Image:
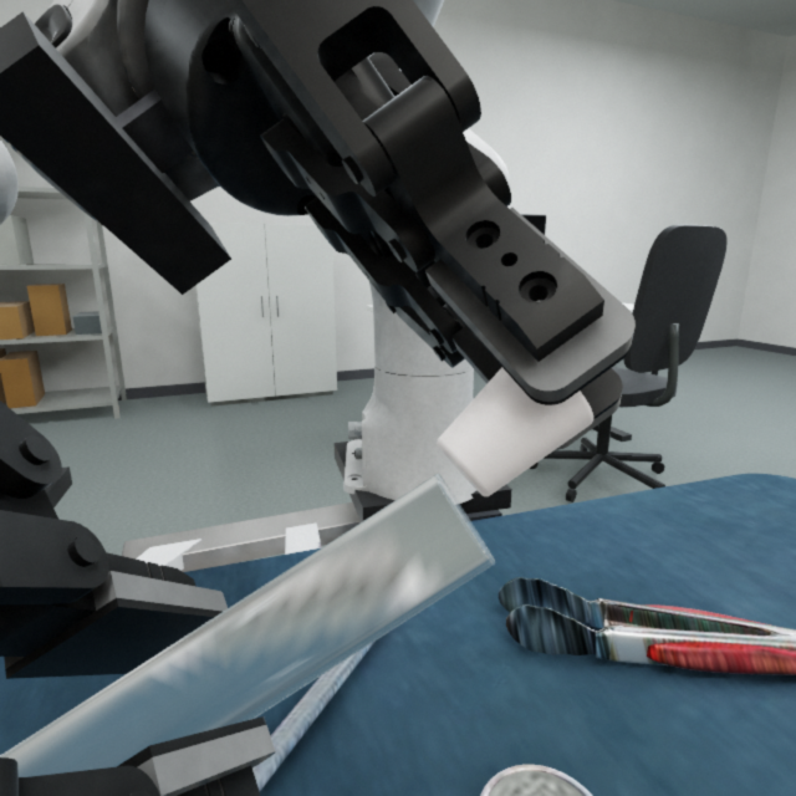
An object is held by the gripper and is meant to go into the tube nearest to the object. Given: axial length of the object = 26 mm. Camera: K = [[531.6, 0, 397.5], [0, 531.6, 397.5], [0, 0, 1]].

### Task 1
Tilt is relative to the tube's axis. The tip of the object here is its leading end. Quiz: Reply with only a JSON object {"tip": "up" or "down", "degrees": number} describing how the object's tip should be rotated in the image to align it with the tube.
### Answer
{"tip": "up", "degrees": 9}
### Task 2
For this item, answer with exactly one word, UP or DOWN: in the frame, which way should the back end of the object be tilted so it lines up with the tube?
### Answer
DOWN
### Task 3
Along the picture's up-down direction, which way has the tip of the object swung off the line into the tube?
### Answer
Downward
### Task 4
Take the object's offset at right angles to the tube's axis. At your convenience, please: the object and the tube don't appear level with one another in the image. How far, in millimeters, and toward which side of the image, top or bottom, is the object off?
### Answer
Toward the top, 8.5 mm
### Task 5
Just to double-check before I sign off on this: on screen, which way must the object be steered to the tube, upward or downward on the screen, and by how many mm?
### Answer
Downward, 8.5 mm
